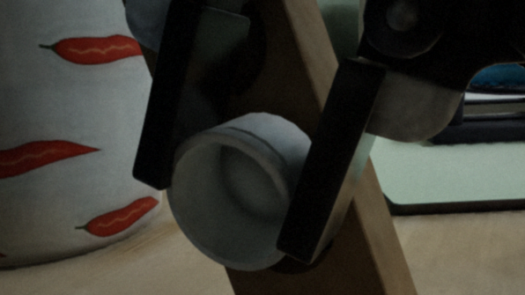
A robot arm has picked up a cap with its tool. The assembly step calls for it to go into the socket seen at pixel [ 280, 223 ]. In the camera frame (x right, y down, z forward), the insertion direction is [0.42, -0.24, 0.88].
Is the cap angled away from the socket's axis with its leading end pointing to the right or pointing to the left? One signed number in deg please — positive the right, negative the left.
4
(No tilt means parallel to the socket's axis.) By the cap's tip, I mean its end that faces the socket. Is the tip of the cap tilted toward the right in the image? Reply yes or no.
yes
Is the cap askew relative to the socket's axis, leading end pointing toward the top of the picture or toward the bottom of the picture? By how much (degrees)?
up, 7°
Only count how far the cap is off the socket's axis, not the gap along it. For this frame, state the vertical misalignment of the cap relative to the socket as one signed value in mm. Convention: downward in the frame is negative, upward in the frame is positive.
+20 mm
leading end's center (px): (270, 168)
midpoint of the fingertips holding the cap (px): (237, 208)
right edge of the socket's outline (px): (334, 233)
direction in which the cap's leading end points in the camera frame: [0.47, -0.35, 0.81]
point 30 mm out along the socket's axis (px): (227, 273)
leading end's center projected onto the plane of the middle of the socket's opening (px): (293, 154)
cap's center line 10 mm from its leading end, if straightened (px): (252, 181)
